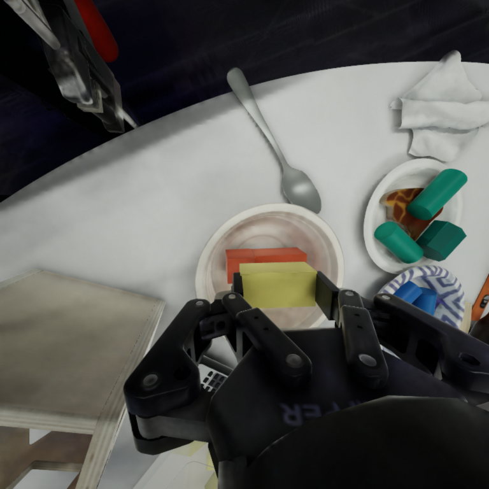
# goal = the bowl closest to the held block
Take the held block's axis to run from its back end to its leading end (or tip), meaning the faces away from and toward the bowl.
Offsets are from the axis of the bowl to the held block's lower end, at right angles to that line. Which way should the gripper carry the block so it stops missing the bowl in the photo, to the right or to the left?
It should carry it to the right.

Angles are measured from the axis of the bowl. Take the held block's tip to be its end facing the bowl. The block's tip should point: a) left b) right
a

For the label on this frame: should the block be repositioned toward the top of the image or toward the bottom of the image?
Bottom

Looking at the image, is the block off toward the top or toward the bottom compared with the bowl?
It's off toward the top of the image.
